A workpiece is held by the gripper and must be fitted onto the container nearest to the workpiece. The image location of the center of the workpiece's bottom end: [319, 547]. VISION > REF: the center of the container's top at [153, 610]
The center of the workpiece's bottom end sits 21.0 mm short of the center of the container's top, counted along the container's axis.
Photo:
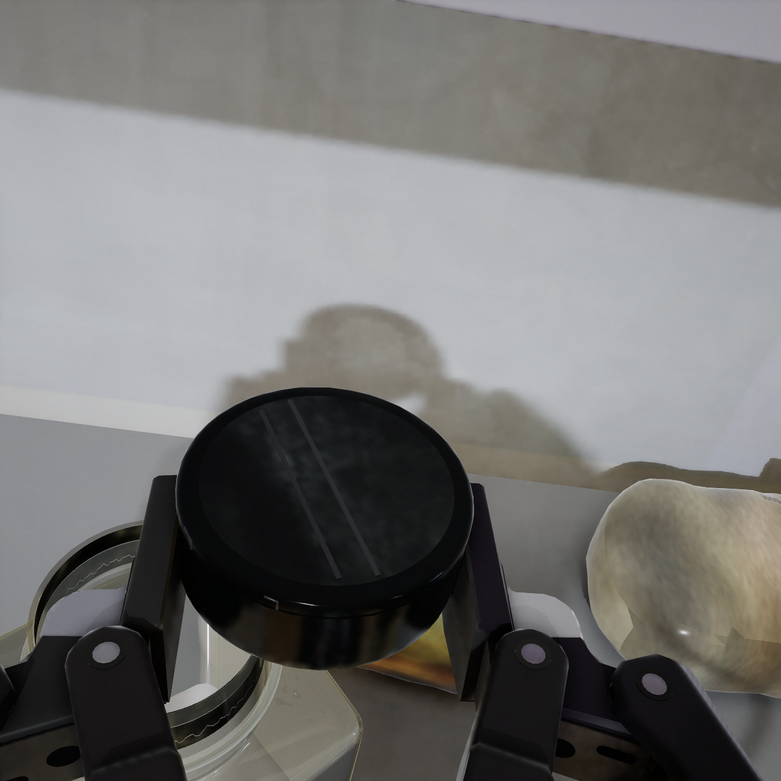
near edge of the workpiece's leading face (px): [326, 672]
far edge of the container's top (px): [163, 517]
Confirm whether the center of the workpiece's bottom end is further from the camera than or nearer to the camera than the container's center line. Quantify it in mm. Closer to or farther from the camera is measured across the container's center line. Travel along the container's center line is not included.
0.5 mm further
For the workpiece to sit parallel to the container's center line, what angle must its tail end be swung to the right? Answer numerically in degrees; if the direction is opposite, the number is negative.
0
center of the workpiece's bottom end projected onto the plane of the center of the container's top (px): [310, 607]
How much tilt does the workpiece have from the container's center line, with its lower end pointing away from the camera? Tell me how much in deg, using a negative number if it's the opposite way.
-1
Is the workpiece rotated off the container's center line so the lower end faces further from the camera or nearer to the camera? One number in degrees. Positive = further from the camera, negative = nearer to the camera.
-1
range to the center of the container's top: 18.8 cm
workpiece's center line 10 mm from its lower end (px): [324, 514]
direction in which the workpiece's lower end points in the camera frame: [-0.15, 0.75, 0.64]
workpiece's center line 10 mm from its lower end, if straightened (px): [323, 515]
